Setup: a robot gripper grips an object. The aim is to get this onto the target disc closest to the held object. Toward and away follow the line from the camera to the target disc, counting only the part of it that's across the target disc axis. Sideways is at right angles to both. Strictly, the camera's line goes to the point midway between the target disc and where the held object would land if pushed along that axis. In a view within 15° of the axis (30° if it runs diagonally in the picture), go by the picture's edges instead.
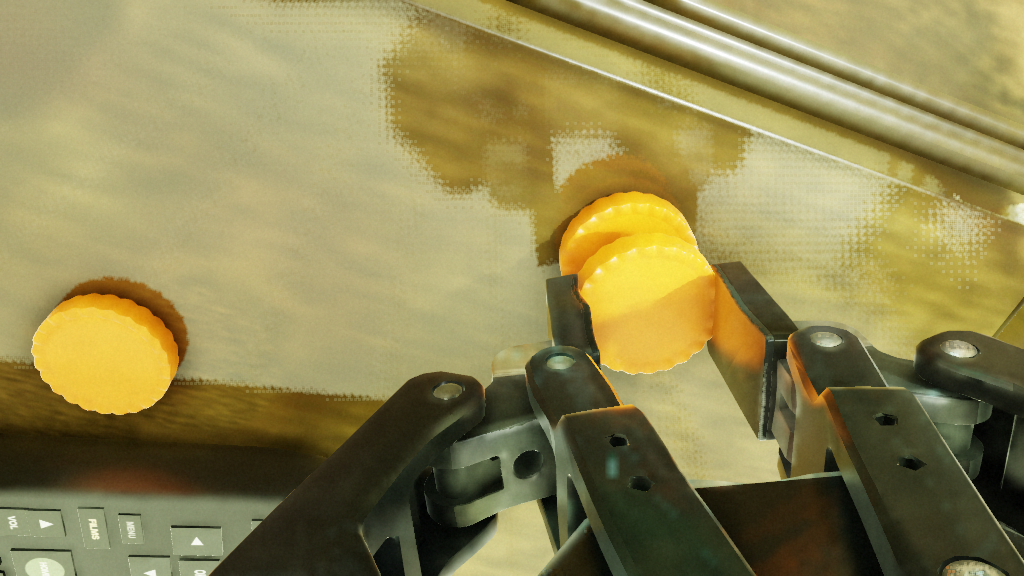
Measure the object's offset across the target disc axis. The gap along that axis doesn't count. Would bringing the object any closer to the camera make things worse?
No
